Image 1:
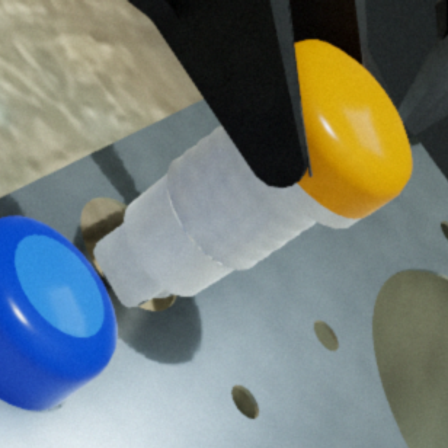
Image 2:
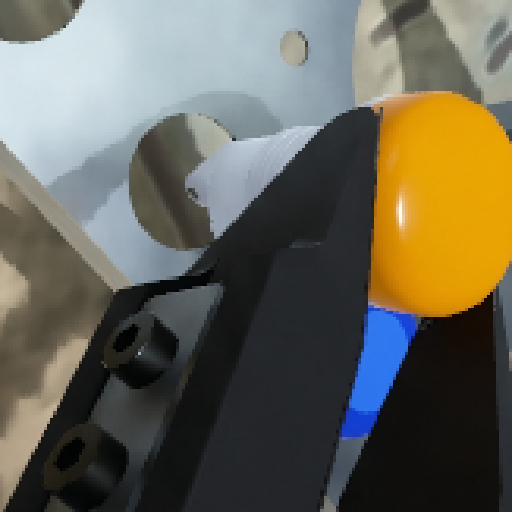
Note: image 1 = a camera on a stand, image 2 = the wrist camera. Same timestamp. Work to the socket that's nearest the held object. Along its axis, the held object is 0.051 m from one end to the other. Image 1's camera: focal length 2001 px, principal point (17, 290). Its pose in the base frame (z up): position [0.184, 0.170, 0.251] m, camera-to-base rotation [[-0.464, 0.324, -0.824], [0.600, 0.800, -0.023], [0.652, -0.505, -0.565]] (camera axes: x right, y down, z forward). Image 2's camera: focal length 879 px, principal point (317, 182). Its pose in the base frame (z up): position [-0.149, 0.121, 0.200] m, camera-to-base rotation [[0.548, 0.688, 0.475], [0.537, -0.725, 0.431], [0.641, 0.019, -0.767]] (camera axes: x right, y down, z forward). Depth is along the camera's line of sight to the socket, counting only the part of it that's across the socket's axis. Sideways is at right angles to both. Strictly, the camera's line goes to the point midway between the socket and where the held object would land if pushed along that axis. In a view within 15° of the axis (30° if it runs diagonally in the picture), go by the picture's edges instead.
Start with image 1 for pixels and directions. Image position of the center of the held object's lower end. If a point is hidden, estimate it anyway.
(126, 275)
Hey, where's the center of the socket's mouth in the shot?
(129, 253)
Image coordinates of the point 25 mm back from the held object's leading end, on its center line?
(239, 194)
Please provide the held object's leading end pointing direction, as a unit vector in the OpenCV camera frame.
[-0.66, 0.49, 0.57]
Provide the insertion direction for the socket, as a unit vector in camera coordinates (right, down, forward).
[-0.65, 0.51, 0.57]
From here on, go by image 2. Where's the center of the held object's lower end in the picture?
(222, 195)
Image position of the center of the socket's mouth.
(190, 181)
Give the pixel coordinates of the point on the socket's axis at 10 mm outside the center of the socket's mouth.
(226, 183)
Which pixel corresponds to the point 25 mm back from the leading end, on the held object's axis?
(326, 199)
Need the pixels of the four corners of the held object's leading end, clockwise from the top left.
(176, 180), (226, 139), (265, 208), (218, 251)
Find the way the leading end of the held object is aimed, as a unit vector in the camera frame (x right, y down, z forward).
[-0.66, -0.01, 0.75]
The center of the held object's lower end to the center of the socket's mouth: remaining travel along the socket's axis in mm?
0 mm
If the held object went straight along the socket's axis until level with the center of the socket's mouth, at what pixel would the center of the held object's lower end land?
(221, 195)
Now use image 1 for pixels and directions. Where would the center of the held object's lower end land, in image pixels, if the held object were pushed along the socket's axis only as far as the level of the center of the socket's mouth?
(124, 276)
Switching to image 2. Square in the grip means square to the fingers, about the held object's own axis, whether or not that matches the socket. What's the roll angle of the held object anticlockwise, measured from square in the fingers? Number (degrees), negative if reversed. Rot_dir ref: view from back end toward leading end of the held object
-12
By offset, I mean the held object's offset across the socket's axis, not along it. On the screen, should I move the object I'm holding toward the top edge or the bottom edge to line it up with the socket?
top
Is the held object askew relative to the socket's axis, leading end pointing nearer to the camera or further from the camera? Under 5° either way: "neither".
neither
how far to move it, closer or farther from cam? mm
closer, 6 mm
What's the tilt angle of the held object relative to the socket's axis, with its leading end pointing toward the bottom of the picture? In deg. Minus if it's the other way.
0
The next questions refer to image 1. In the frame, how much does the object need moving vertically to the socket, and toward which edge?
2 mm, toward the top edge
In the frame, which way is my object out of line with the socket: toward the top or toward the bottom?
bottom
